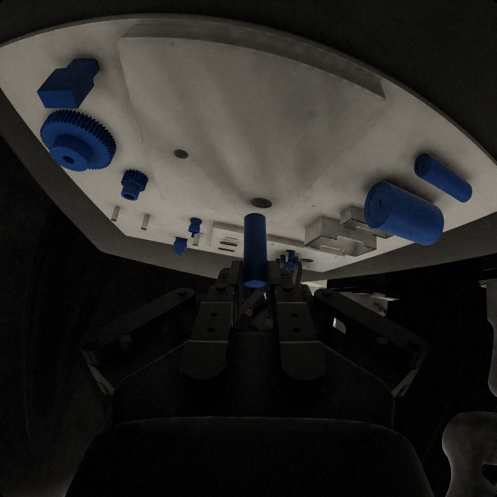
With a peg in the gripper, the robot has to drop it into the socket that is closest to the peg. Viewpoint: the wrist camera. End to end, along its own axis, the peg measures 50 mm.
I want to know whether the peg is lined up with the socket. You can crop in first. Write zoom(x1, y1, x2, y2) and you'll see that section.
zoom(200, 180, 340, 320)
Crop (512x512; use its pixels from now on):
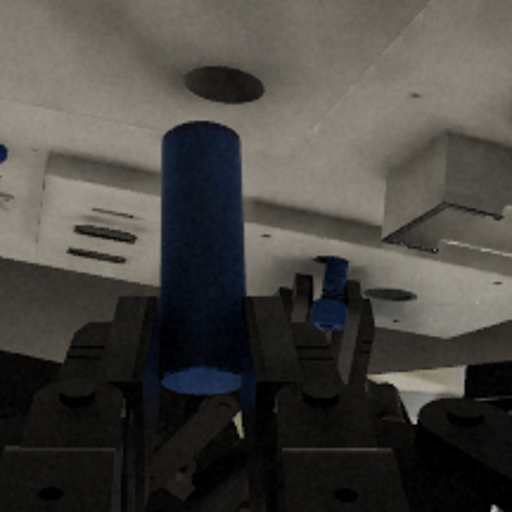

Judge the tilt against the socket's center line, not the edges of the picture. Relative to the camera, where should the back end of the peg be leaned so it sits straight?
Away from the camera

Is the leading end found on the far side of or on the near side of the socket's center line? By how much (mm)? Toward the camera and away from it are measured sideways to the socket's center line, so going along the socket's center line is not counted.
0 mm

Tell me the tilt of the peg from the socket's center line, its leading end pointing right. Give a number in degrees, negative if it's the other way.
-7.6

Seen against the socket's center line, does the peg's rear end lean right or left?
Right

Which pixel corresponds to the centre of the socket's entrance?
(223, 86)

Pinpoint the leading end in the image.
(201, 141)

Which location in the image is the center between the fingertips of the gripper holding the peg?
(199, 362)

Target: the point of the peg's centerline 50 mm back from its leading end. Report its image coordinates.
(202, 381)

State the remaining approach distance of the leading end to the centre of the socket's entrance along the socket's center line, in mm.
13 mm

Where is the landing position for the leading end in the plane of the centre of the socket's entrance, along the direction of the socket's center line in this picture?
(209, 84)
